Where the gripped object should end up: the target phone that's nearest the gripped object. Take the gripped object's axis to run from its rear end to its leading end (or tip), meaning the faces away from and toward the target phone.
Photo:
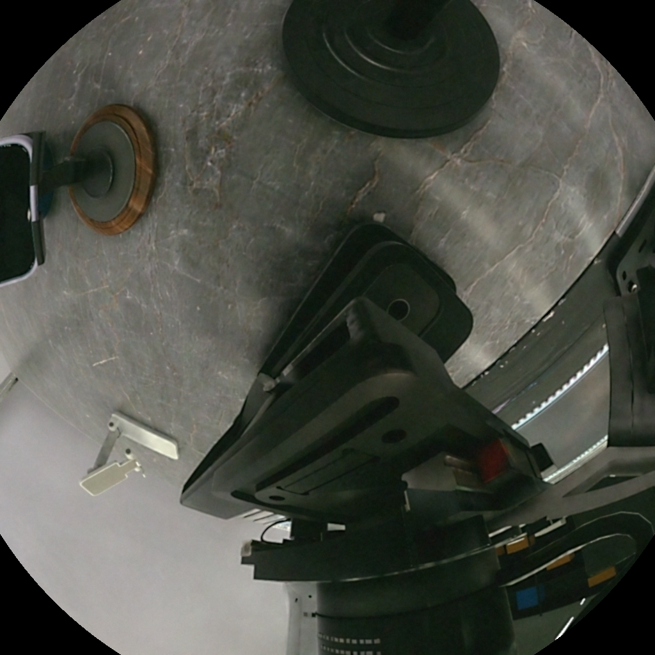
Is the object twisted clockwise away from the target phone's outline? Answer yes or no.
Yes
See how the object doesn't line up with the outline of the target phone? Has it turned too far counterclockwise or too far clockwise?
clockwise
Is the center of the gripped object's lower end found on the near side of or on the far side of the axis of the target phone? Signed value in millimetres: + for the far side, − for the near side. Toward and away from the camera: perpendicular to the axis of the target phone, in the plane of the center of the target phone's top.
0.6
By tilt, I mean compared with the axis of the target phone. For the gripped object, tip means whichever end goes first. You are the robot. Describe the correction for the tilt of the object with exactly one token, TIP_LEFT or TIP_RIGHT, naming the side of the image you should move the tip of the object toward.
TIP_RIGHT
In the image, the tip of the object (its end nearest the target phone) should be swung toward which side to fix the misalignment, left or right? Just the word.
right
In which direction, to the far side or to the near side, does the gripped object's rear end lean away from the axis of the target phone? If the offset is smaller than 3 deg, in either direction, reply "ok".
near side
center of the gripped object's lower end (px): (343, 379)
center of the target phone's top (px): (344, 346)
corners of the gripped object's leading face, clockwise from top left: (385, 228), (471, 315), (317, 464), (225, 429)
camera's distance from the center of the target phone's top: 17.3 cm
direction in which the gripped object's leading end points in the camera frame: [-0.13, -0.45, 0.88]
